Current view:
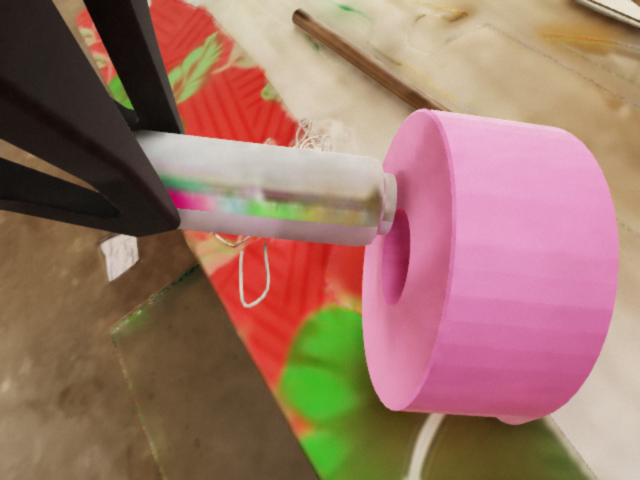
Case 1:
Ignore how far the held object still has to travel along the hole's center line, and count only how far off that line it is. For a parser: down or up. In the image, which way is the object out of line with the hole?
up
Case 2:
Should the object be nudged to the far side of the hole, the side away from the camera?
No
